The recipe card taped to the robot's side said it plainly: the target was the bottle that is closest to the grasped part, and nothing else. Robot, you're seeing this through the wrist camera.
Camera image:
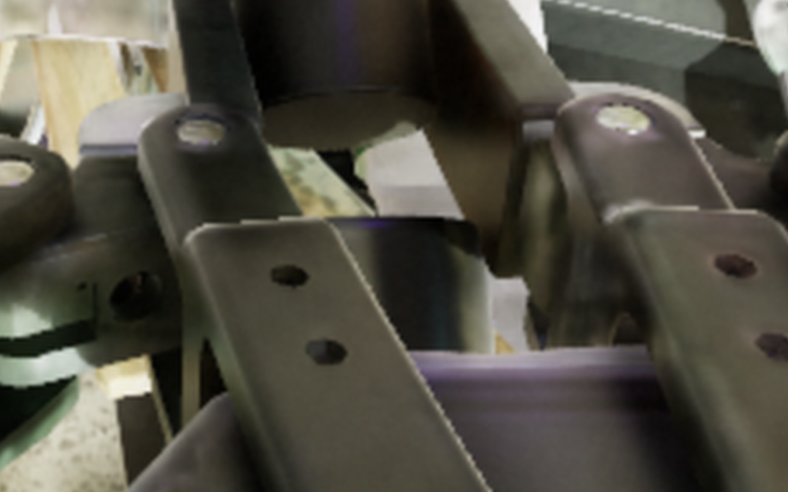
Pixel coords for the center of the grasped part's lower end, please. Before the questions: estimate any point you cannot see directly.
[349, 231]
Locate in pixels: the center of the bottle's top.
[338, 123]
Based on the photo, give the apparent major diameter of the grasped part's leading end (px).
259 px
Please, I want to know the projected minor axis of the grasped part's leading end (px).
30 px
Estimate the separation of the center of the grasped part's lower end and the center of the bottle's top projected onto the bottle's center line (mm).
15 mm
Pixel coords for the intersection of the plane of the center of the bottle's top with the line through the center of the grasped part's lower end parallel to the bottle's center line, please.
[337, 108]
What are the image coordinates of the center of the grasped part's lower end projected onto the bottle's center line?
[350, 241]
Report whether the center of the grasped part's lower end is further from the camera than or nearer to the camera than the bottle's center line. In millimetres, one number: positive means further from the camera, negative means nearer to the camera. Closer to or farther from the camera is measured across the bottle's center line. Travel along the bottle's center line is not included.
-6
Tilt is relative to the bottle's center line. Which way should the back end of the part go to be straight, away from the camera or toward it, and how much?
Toward the camera, 6 degrees.
